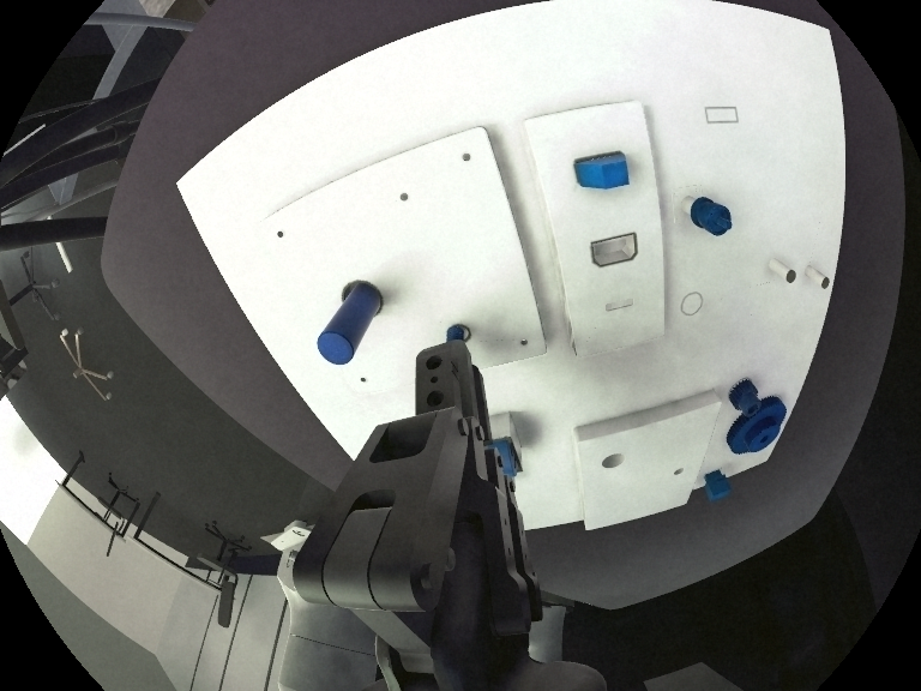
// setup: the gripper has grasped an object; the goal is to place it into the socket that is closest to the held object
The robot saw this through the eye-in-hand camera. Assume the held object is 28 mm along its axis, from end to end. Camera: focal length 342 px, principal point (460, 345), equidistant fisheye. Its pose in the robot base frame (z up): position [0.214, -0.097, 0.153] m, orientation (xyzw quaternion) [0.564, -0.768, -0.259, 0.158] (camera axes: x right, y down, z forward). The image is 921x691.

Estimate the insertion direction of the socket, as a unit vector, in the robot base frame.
[0.00, 0.00, -1.00]
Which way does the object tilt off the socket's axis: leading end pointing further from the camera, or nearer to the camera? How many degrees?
Can't tell exactly from this view: probably between 33 degrees nearer and 3 degrees nearer. I'd look again from closer, or from another side.
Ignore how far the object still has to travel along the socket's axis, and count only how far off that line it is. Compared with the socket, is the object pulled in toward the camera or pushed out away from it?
Pulled in
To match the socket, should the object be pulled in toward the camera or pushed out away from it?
Pushed out
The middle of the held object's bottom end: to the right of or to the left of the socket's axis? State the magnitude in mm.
Left, 1.6 mm
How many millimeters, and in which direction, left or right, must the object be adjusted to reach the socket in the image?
1.6 mm, right
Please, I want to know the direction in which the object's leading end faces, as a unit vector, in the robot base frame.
[0.24, -0.09, -0.97]
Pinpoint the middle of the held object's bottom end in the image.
(455, 331)
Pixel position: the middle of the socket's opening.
(458, 334)
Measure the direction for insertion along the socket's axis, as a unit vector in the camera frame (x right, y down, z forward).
[0.05, -0.58, 0.82]
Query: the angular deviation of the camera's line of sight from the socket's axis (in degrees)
34 degrees
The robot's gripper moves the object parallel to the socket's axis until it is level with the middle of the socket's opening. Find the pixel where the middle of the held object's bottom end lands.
(456, 328)
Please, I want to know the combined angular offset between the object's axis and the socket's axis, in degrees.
15 degrees
